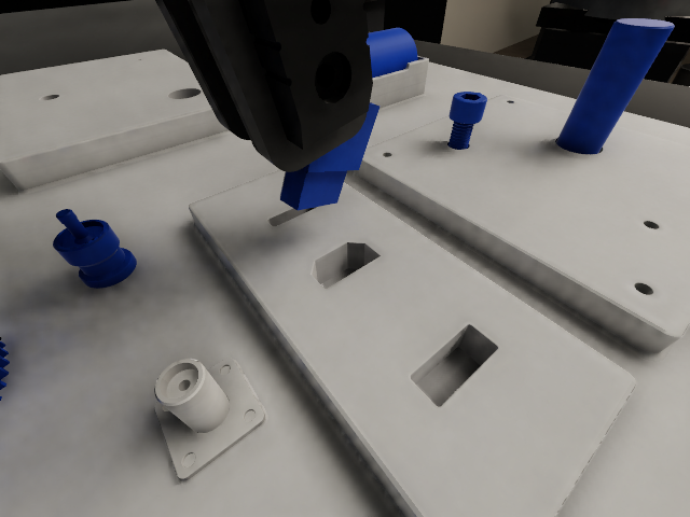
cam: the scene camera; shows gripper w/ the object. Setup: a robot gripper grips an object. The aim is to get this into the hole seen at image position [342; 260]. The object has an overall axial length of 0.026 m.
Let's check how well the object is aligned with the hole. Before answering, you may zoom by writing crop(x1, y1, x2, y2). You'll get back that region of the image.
crop(180, 100, 420, 340)
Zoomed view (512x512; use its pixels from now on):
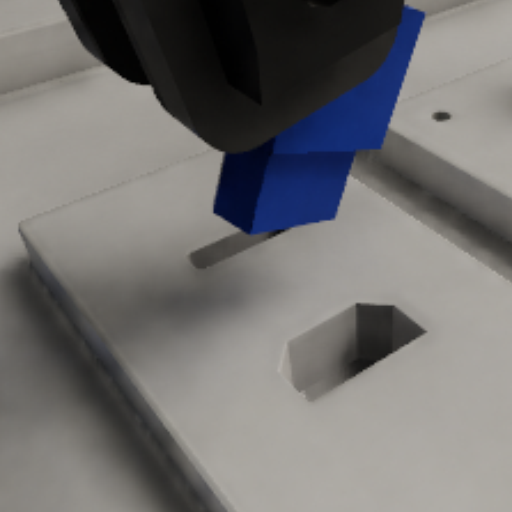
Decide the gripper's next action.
Tilt the object's top 19.7° left and 13.8° to the near side, pivoting on its leading end. Shift the object 8 mm right and 10 mm to the near side. Then push it straight in.
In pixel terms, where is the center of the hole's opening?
(345, 342)
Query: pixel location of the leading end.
(272, 212)
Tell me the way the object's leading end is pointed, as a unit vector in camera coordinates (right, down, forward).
[-0.30, 0.83, 0.48]
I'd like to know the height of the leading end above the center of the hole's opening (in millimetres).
13
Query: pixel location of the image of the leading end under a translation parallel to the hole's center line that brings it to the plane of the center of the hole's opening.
(282, 294)
